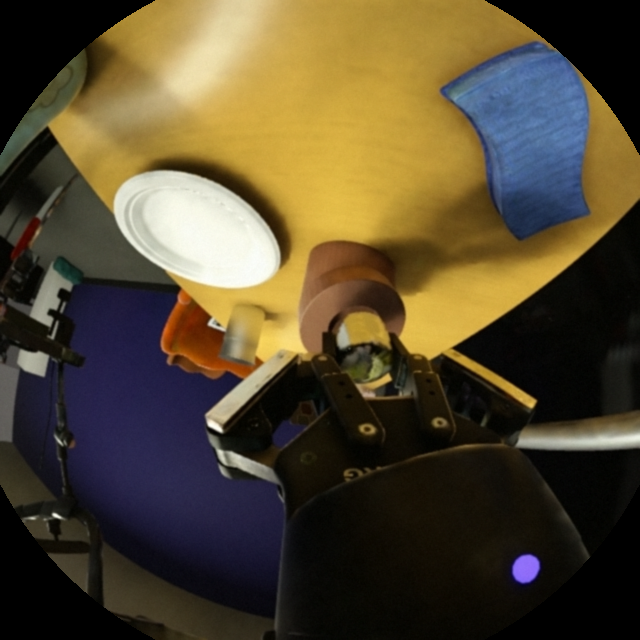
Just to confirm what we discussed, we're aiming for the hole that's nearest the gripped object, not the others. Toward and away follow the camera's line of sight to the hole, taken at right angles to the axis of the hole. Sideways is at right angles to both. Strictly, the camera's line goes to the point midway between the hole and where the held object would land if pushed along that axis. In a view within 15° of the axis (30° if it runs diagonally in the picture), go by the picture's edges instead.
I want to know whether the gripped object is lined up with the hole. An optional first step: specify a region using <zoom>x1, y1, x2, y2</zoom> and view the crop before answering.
<zoom>270, 270, 420, 420</zoom>
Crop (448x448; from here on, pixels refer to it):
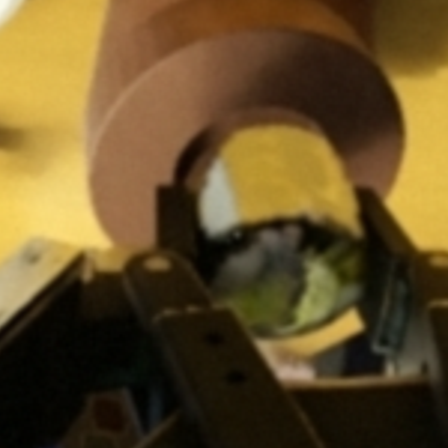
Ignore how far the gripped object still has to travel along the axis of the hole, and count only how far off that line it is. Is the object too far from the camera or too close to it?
Too close to the camera, by 12.0 mm.
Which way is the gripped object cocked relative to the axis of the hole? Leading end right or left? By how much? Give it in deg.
Right, 8 degrees
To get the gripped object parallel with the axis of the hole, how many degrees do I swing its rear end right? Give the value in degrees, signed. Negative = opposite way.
+8
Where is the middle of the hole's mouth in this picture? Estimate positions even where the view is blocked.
(253, 175)
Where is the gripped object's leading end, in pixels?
(267, 192)
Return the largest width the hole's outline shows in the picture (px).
163 px
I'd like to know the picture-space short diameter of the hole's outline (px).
122 px
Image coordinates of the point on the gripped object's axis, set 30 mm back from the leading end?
(280, 287)
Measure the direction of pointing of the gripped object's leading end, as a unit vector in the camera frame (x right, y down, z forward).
[0.03, -0.61, 0.80]
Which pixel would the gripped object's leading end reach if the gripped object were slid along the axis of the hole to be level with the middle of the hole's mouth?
(247, 140)
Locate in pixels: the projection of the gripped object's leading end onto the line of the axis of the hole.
(271, 228)
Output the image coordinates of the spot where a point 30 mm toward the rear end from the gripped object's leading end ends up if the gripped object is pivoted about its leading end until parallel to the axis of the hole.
(300, 285)
